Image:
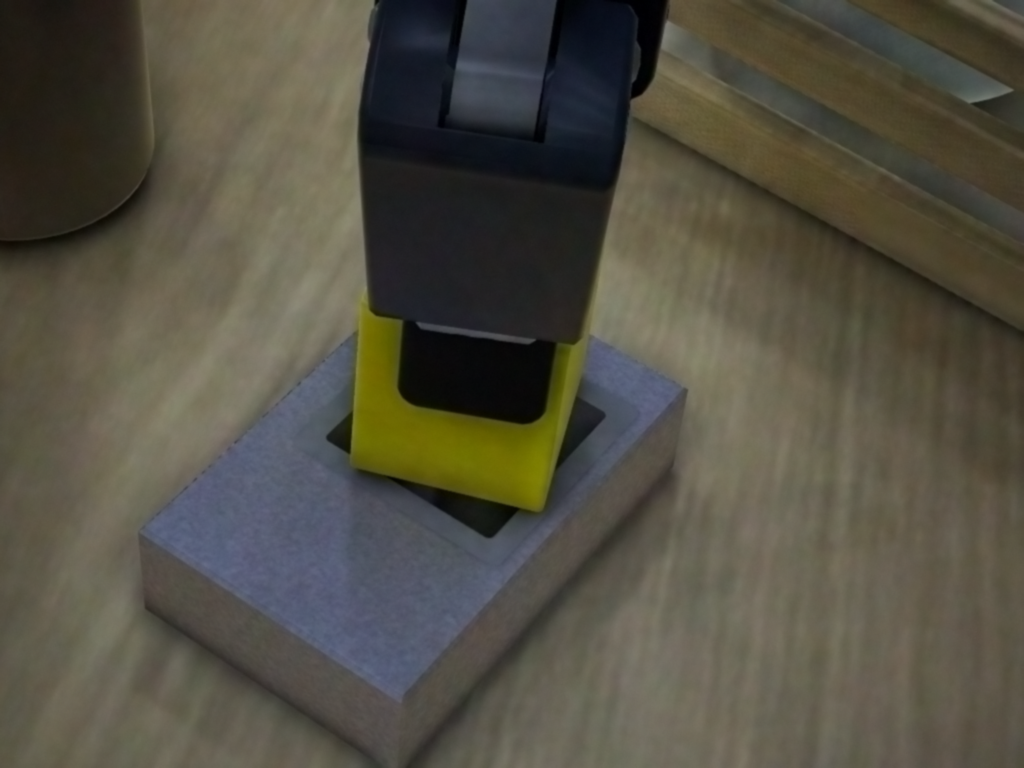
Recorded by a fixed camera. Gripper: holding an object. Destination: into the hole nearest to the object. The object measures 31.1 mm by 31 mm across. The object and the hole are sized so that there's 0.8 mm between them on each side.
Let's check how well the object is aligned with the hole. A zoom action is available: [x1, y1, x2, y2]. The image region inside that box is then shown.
[220, 190, 720, 690]
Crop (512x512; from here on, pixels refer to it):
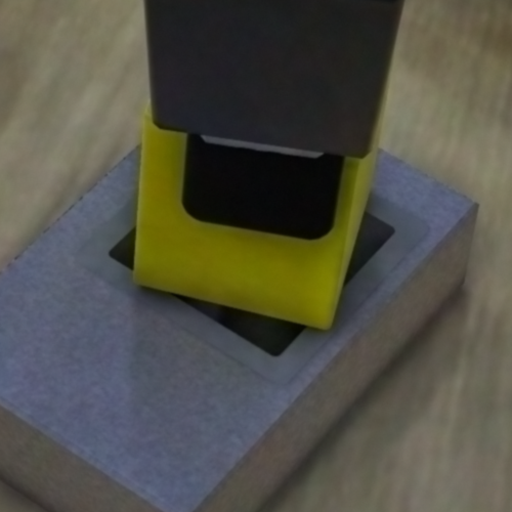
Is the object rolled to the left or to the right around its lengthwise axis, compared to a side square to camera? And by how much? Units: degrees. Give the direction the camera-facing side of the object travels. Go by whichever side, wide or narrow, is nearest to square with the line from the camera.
Left, 8 degrees
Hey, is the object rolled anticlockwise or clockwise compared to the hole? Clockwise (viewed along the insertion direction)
Anticlockwise
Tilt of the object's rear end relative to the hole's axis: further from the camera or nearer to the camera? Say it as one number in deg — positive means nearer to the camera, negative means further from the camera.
0
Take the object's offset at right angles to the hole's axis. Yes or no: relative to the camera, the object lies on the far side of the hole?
Yes
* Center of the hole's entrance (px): [253, 241]
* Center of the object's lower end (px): [254, 232]
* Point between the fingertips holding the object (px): [277, 129]
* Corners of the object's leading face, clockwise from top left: [184, 139], [371, 184], [329, 331], [131, 282]
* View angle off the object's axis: 41 degrees
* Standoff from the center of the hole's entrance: 1.5 mm
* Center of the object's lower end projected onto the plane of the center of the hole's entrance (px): [254, 238]
